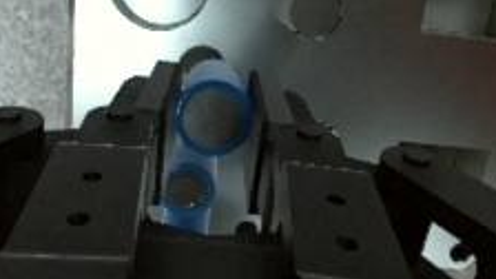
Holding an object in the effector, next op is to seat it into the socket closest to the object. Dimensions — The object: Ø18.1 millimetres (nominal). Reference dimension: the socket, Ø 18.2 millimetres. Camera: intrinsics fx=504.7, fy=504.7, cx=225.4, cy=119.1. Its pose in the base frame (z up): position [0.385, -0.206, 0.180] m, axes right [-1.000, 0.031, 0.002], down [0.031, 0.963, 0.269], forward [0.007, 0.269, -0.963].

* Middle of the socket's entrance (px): (201, 70)
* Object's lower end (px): (211, 85)
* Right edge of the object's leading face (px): (237, 85)
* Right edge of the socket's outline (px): (226, 70)
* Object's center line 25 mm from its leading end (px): (212, 95)
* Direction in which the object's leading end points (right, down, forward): [-0.03, -0.19, 0.98]
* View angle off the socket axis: 10°
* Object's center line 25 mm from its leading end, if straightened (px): (209, 101)
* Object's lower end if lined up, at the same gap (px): (199, 79)
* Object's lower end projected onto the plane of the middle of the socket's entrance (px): (213, 75)

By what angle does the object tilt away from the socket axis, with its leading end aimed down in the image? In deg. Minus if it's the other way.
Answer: 5

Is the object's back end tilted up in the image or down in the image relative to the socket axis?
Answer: Up

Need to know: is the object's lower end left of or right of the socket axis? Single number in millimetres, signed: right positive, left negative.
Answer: 4.3

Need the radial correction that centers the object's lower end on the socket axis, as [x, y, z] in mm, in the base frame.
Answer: [4.2, -2.2, 0.0]

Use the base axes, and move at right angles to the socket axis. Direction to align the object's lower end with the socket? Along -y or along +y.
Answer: -y

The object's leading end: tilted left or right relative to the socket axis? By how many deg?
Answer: 2° left

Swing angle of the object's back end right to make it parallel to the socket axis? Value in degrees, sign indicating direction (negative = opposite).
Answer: -2

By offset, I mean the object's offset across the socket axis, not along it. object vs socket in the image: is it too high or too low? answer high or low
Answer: low

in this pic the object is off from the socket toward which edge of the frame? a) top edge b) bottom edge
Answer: b

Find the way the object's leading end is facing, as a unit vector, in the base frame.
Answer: [0.03, 0.08, -1.00]
